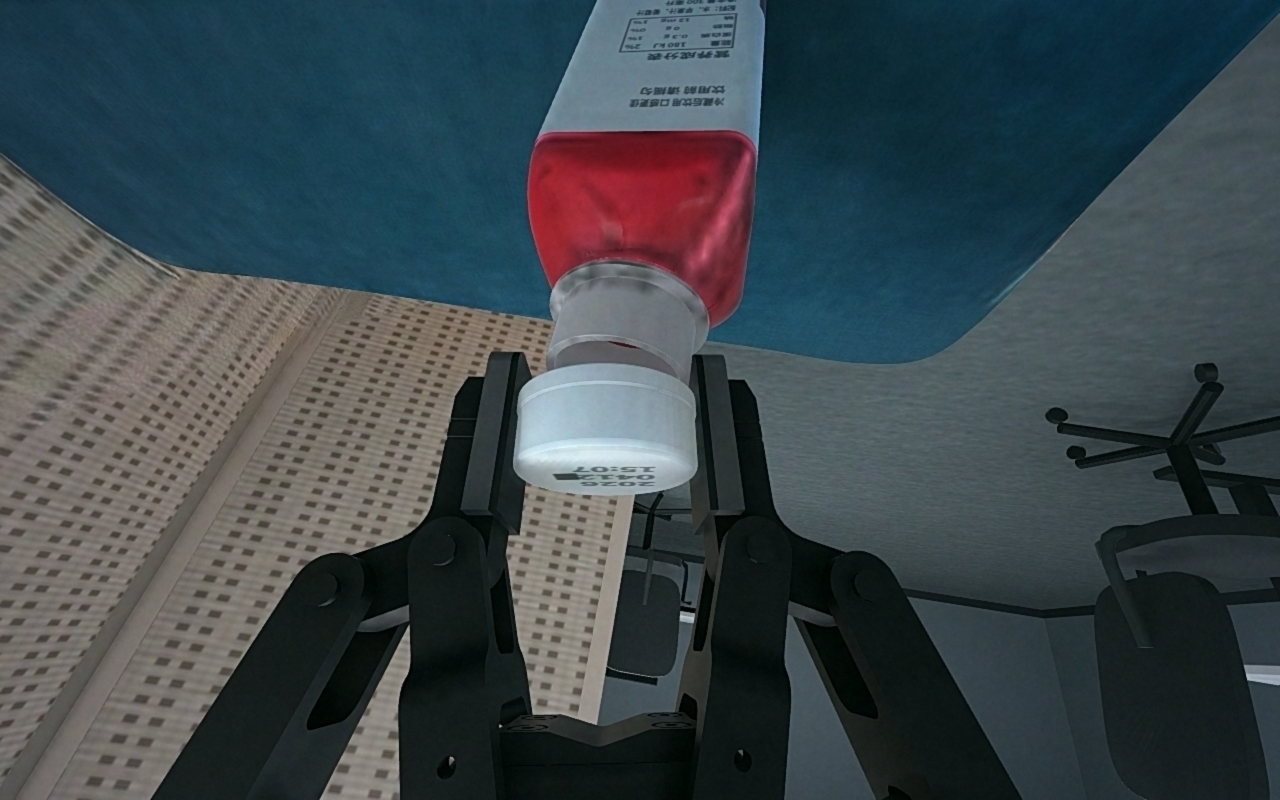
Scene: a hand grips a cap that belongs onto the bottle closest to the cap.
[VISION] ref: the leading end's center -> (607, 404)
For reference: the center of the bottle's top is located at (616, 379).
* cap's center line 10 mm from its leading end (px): (607, 445)
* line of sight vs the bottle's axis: 60°
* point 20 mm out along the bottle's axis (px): (599, 458)
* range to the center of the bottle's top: 10.7 cm
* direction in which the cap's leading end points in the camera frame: [-0.01, -0.91, 0.42]
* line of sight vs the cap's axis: 66°
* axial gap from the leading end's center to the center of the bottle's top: 6.2 mm
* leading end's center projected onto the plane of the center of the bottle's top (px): (612, 382)
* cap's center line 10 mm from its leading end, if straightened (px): (599, 444)
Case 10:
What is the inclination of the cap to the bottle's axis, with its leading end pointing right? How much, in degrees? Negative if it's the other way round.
-10
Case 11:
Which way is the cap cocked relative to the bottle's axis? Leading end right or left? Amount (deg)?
10° left
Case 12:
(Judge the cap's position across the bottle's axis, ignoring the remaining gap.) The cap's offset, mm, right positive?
-0.7 mm
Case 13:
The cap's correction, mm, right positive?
0.7 mm
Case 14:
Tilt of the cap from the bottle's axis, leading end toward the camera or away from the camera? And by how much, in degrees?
2° toward
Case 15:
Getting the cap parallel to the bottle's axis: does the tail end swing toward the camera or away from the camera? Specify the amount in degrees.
2° toward
